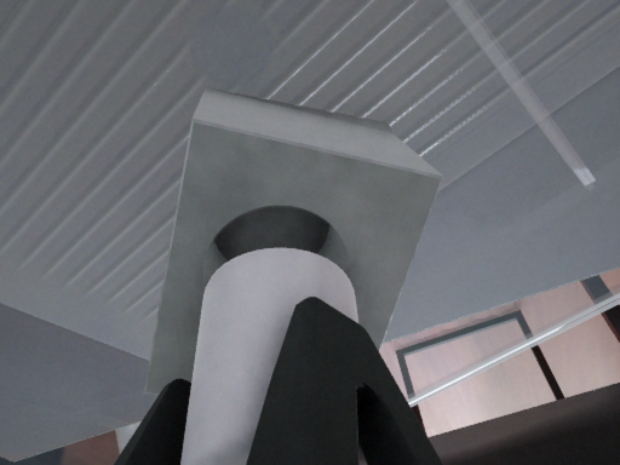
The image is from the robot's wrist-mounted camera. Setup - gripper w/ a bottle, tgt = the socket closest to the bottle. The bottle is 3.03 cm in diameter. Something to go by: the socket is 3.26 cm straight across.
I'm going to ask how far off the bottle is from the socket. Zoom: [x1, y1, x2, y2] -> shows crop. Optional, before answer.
[150, 170, 410, 430]
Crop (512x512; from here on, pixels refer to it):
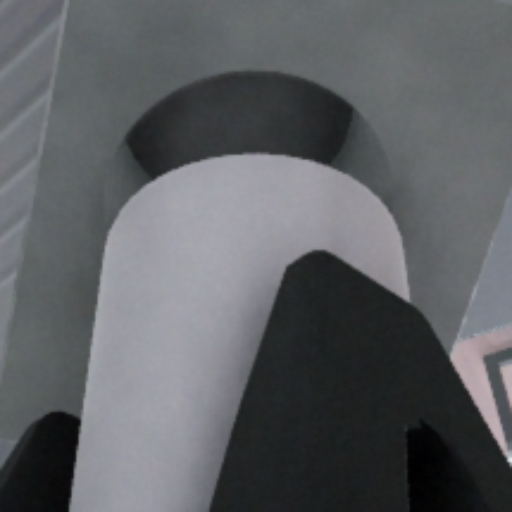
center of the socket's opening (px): [251, 206]
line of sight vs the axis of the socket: 28°
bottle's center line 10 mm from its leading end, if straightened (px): [261, 302]
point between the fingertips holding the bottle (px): [219, 366]
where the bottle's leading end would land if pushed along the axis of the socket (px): [249, 205]

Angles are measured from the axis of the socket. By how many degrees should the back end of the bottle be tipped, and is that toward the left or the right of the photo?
6°, toward the right.

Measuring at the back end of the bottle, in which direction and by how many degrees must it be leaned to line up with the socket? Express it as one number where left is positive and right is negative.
-6°

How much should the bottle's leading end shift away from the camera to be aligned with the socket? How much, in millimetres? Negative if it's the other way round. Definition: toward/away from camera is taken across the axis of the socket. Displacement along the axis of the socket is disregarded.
0
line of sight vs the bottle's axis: 50°
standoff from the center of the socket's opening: 10 mm

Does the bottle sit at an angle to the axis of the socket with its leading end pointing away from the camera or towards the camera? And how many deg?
towards, 19°

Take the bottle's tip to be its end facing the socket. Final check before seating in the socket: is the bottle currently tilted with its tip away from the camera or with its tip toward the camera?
It is tilted with its tip 19° toward the camera.
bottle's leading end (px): [255, 249]
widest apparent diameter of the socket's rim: 290 px
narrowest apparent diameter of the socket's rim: 256 px

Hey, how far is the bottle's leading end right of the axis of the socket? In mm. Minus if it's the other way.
0
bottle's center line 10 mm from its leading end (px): [255, 329]
